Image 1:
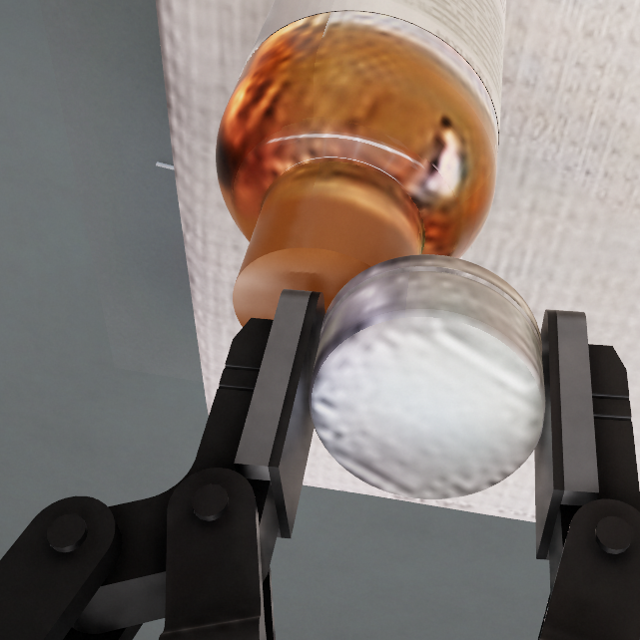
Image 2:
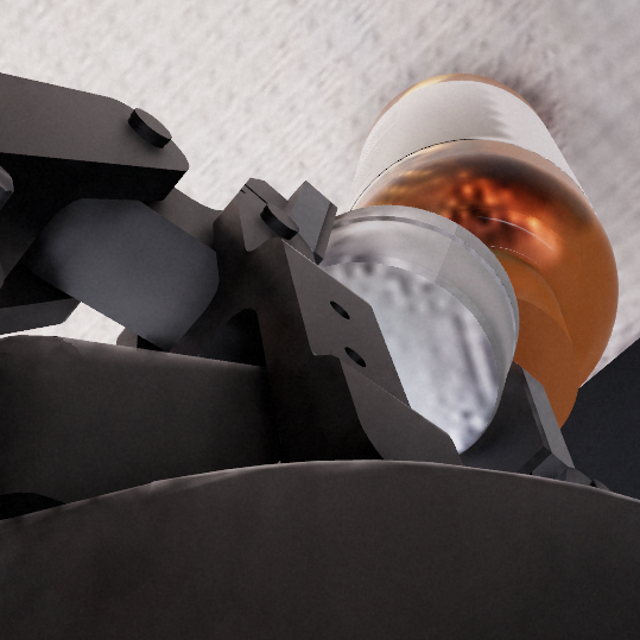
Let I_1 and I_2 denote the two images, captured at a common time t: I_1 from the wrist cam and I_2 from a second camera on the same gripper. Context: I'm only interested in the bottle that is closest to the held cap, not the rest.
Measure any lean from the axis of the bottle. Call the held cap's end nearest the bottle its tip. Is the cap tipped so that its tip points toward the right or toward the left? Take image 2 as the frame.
Its tip points toward the right.

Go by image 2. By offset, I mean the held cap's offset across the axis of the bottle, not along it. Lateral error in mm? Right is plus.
-13.4 mm

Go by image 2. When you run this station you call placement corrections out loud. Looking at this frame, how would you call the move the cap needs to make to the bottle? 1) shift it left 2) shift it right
2

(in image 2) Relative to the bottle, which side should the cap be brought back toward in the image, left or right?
Right

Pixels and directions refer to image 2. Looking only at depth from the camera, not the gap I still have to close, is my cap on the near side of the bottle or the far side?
It's on the near side.

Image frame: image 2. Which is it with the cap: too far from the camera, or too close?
Too close to the camera, 16.7 mm.

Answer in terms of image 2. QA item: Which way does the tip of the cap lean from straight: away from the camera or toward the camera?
The tip leans 7° toward the camera.

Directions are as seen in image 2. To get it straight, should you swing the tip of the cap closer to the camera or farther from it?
farther
